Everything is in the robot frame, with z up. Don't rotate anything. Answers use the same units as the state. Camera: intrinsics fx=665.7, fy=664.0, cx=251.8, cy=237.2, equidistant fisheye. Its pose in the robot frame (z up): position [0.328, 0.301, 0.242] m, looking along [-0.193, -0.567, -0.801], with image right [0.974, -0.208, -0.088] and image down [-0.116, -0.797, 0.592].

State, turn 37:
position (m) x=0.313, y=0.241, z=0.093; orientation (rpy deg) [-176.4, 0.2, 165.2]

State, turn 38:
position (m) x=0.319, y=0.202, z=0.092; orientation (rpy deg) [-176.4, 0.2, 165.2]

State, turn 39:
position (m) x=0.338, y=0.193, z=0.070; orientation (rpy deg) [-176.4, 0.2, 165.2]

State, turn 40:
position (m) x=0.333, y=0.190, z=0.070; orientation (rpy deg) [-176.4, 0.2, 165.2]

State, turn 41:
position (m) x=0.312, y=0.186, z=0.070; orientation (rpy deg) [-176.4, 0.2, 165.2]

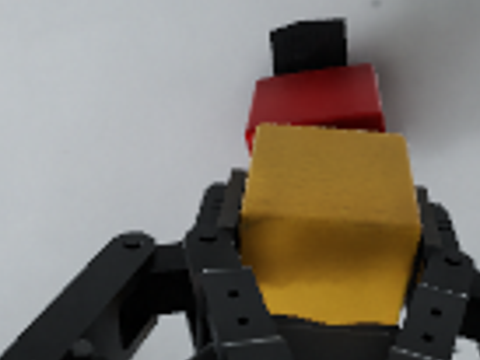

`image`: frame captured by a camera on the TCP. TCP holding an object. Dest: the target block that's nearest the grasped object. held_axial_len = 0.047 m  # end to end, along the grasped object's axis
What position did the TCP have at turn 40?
x=0.333, y=0.190, z=0.070
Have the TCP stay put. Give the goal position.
x=0.312, y=0.186, z=0.070
